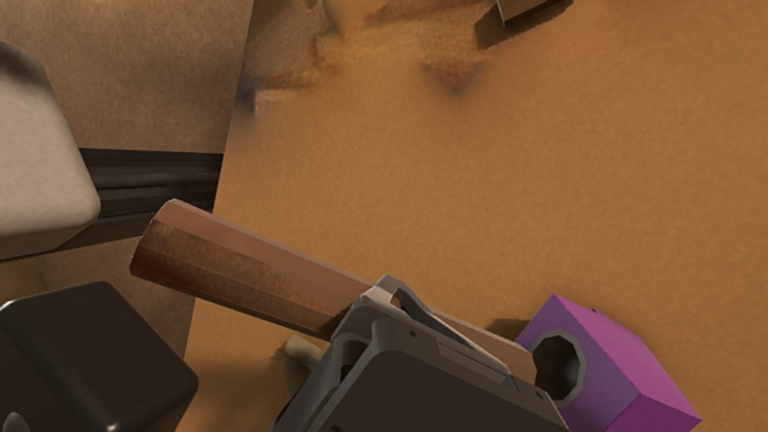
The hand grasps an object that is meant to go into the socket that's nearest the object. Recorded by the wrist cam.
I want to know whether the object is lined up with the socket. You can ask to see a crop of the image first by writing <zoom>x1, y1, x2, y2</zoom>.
<zoom>410, 252, 590, 432</zoom>
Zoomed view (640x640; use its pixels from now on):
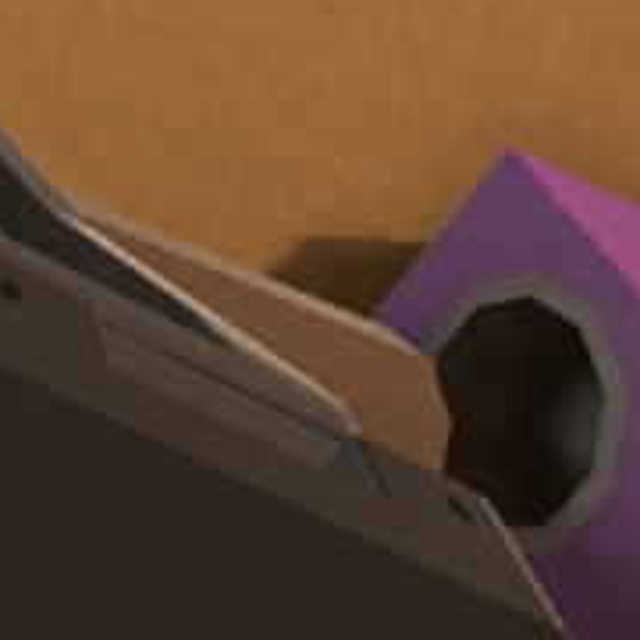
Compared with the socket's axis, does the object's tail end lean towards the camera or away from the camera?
Towards
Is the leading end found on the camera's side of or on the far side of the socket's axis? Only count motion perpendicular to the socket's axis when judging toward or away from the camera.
Far side
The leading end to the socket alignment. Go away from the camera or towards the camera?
Towards
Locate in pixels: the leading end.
[368, 429]
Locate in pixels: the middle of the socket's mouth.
[507, 408]
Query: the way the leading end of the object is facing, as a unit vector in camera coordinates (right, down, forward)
[0.84, 0.43, 0.34]
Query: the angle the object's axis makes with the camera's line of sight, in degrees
43 degrees
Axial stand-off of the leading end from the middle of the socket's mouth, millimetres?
4.8 mm
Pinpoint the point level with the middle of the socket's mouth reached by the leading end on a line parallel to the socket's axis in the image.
[390, 438]
